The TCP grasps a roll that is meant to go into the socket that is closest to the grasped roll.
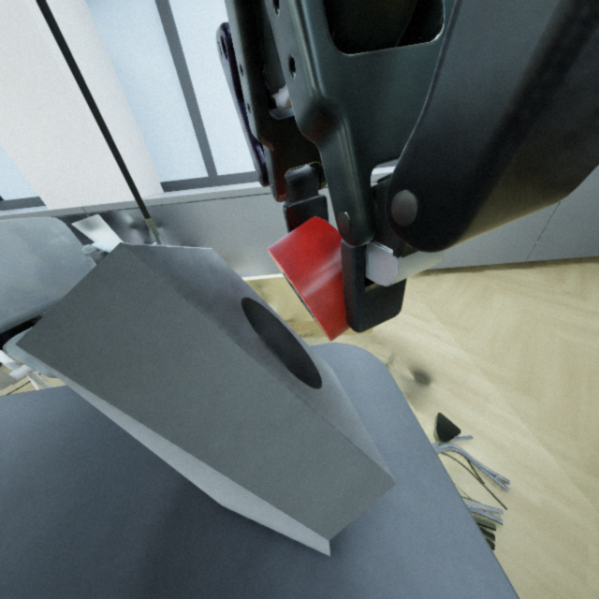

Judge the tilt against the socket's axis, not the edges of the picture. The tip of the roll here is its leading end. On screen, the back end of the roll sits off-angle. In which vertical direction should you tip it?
Up
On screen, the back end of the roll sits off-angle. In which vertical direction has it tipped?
Down
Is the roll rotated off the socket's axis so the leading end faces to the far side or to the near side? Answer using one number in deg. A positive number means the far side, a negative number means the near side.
-4
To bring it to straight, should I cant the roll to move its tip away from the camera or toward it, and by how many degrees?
Tip away from the camera, 4°
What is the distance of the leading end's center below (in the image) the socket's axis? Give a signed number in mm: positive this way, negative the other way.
-10.5
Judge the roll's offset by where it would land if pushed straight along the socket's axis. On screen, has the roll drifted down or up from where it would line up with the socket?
Up
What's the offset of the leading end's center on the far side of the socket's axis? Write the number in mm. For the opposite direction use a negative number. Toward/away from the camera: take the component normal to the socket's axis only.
+1.7
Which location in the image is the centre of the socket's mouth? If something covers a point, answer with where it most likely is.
[283, 339]
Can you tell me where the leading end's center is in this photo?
[298, 295]
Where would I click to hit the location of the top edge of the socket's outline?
[245, 297]
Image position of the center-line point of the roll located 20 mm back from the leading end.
[333, 271]
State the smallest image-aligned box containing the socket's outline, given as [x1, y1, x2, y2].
[241, 297, 322, 389]
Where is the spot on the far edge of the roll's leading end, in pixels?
[298, 298]
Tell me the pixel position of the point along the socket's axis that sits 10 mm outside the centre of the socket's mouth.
[299, 324]
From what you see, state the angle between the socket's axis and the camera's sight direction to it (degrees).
77 degrees
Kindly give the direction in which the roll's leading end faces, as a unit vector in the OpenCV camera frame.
[-0.82, 0.57, -0.03]
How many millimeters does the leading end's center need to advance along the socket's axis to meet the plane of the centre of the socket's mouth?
18.7 mm
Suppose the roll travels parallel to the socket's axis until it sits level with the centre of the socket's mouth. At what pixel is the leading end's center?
[269, 322]
